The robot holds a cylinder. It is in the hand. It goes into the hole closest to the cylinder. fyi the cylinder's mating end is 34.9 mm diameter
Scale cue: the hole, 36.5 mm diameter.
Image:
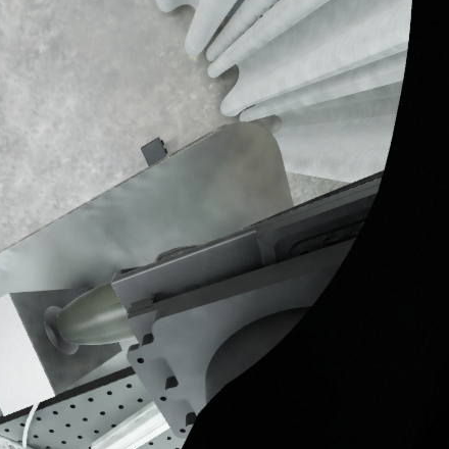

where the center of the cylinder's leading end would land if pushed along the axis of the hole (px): x=62, y=329
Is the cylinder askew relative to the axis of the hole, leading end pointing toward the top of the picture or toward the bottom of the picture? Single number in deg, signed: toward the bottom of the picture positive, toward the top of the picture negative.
-6.4
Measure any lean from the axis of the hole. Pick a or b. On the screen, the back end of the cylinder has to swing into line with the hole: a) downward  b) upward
b
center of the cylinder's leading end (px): x=67, y=326
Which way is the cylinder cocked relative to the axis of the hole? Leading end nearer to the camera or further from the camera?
further
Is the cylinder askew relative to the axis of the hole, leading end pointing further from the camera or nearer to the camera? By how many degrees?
3.2 degrees further
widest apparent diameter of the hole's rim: 53 px
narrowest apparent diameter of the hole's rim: 29 px
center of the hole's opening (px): x=62, y=330
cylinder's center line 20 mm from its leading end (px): x=91, y=319
